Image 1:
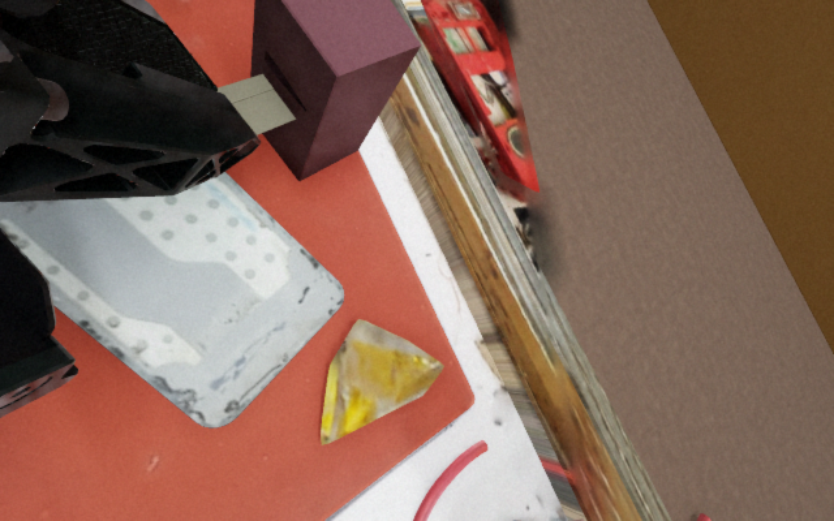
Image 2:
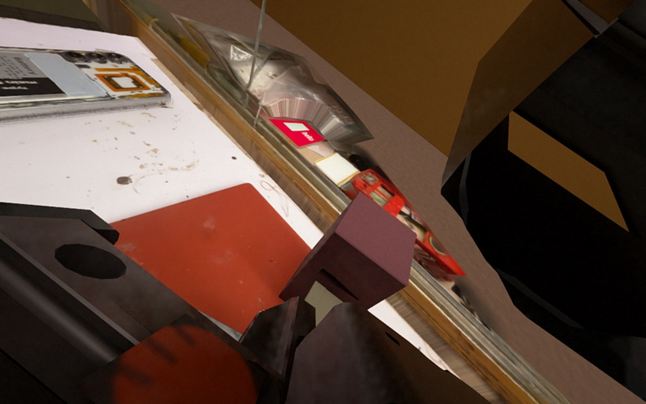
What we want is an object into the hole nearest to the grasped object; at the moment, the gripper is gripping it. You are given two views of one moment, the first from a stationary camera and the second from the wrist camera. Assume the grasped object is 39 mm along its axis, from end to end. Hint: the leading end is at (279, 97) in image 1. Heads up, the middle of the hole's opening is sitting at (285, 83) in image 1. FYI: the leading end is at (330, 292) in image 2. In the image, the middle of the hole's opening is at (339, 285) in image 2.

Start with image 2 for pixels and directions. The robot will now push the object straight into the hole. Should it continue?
No. Move the object 2.1 mm right and 6.8 mm to the near side. Then push it straight in.
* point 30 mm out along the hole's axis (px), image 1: (203, 112)
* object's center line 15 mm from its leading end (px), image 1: (242, 110)
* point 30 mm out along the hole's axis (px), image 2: (312, 343)
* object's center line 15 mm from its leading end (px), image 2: (318, 318)
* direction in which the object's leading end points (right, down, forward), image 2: [0.40, -0.48, 0.79]
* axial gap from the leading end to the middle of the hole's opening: 1.5 mm
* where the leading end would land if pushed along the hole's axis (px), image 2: (331, 290)
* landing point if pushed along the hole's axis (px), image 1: (283, 95)
